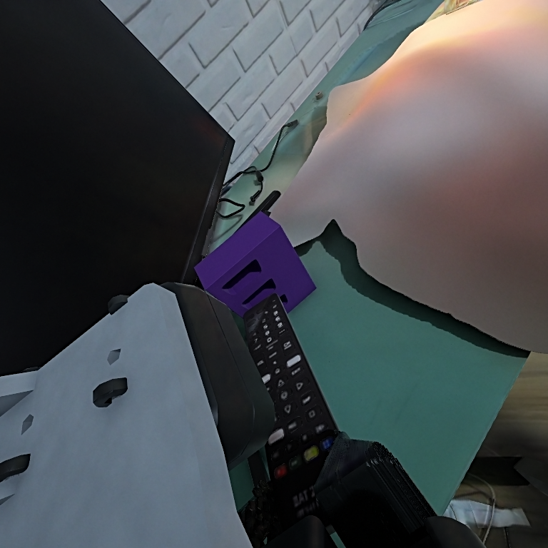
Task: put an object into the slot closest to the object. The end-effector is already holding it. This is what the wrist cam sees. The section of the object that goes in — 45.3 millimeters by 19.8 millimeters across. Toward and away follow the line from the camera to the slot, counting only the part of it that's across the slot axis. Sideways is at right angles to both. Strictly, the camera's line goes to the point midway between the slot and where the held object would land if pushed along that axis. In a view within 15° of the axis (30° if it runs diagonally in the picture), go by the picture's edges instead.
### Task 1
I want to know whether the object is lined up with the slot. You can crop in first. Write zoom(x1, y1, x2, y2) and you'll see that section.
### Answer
zoom(130, 280, 390, 540)
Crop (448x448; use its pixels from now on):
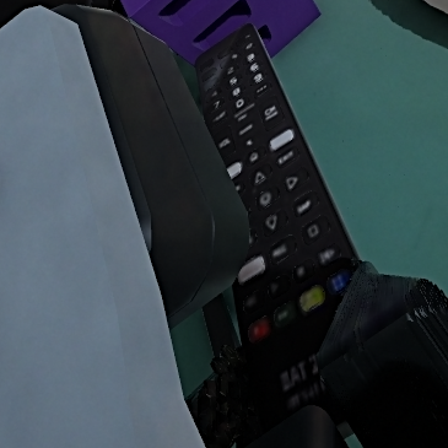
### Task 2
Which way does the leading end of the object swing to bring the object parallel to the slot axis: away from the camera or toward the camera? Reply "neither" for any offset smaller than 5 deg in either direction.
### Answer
Toward
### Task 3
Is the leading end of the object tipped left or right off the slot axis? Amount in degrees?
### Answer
Right, 11 deg
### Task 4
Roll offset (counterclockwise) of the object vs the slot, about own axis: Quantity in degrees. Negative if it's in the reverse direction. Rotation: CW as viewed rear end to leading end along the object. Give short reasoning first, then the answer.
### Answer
Across its leading end, its midline runs from (203, 64) to (254, 29)
Matched to the slot, that would run from (203, 64) to (254, 29)
So it's rolled about 0°
Answer: 0
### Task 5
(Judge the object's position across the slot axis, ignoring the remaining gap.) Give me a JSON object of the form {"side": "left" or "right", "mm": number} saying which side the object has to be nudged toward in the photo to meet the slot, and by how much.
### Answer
{"side": "right", "mm": 5.4}
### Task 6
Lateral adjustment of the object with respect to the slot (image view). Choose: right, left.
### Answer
Right
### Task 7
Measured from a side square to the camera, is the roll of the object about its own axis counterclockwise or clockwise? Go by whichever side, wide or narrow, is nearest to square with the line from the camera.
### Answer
Counterclockwise
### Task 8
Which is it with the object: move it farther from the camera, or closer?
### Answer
Move it closer to the camera, 1.9 mm.
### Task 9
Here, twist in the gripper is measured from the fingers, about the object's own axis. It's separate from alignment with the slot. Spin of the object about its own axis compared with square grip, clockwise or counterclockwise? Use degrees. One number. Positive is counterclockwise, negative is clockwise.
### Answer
-1
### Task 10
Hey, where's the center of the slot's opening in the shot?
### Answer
(224, 27)
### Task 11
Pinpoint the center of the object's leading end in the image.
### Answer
(229, 47)
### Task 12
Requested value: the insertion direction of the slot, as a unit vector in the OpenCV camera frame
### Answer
[-0.50, -0.52, 0.69]
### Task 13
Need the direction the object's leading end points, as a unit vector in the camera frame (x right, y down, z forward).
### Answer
[-0.22, -0.45, 0.86]
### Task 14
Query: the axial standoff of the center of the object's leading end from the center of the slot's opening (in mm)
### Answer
15.2 mm
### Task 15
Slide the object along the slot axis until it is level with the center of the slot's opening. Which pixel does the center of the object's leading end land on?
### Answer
(218, 33)
